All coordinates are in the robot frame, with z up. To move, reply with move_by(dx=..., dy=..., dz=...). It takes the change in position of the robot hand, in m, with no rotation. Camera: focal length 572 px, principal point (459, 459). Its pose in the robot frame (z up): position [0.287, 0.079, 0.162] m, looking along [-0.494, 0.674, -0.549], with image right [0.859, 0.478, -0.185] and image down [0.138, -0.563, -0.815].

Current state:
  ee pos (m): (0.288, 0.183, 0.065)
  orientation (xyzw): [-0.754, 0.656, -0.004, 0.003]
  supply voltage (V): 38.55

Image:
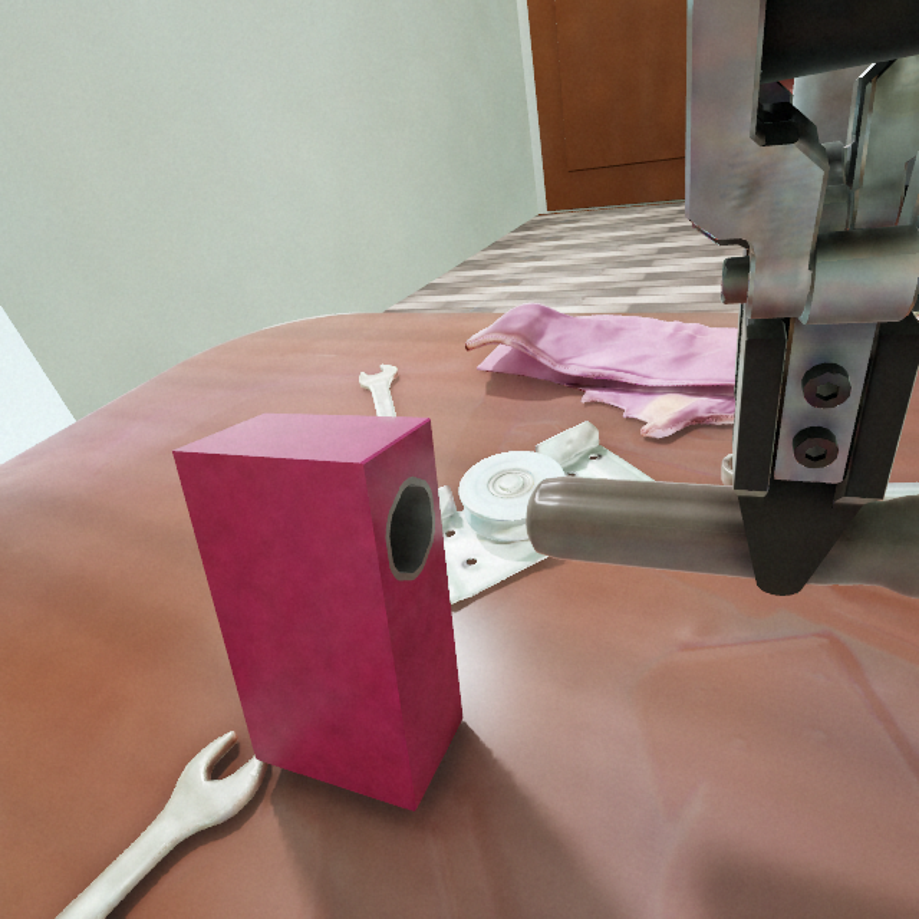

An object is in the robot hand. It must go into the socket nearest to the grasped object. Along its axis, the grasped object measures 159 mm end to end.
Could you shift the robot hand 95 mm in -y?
move_by(dx=0.000, dy=-0.095, dz=0.000)

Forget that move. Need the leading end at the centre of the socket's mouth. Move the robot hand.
move_by(dx=-0.023, dy=-0.018, dz=0.005)
